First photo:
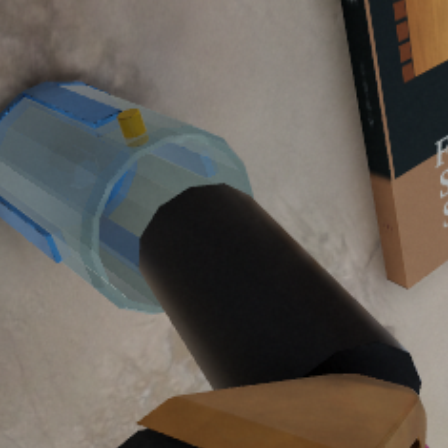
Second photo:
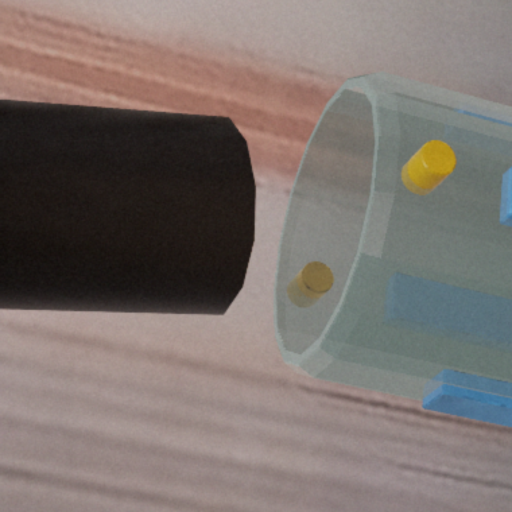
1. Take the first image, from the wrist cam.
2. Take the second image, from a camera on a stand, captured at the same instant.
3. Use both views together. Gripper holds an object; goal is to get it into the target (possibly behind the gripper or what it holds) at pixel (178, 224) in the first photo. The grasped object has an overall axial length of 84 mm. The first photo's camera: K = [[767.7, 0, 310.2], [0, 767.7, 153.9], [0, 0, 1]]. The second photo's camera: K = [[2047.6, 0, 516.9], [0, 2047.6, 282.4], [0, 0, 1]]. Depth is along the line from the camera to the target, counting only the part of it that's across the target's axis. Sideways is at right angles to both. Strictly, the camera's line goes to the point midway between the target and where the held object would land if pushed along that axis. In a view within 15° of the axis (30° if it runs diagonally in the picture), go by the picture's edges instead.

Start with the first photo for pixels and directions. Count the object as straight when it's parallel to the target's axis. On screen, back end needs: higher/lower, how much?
Higher, 12°
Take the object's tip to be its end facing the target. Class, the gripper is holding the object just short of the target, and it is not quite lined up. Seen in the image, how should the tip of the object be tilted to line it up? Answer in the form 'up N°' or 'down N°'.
down 12°
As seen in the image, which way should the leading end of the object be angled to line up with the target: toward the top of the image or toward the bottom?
bottom
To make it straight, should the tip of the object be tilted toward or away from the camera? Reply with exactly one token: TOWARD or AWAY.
TOWARD
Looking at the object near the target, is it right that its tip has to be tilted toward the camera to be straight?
Yes
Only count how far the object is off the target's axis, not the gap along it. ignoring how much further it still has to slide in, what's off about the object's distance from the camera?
it's too close
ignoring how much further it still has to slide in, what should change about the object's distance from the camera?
make it farther
